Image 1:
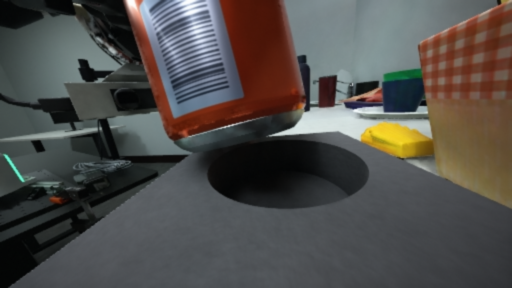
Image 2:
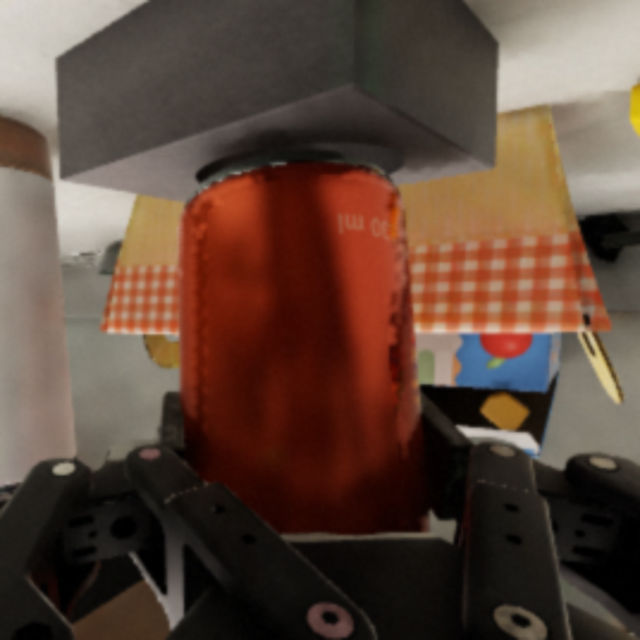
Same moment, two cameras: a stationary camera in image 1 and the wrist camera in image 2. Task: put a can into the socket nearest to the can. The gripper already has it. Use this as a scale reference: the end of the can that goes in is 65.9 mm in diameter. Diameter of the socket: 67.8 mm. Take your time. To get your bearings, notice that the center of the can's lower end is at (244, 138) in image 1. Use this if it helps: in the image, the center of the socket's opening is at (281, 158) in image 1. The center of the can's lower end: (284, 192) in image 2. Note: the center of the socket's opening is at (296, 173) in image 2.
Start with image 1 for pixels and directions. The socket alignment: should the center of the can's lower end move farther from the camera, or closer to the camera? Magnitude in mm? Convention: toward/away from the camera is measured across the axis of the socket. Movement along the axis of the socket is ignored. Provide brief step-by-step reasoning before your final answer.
Image 1: leading end at (244, 138), socket at (281, 158)
Image 2: leading end at (284, 192), socket at (296, 173)
Let g be the gap along the axis, d the offset away from image 1's camera, and s the offset to the right in image 1
s ≈ -17.0 mm
In image 1 it looks 11.0 mm out along the axis: 0.92 g + 0.38 d + 0.05 s = 11.0
In image 2 it looks -3.4 mm across the axis (right is positive): 0.82 d + 0.57 s = -3.4
Solving: g = 9.7 mm, d = 7.7 mm
So: Closer, 7.7 mm
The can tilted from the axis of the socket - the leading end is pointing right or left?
Right
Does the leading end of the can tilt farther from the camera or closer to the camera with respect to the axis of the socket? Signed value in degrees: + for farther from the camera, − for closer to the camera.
-10
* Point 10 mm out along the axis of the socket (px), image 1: (280, 138)
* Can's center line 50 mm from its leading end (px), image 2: (292, 353)
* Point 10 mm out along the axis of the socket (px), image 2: (296, 203)
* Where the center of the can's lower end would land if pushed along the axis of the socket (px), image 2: (284, 160)
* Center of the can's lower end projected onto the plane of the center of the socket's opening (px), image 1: (246, 155)
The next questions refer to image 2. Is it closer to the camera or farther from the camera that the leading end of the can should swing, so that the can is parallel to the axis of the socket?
Closer
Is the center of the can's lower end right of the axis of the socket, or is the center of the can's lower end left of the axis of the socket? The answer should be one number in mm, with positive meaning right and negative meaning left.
-3.6
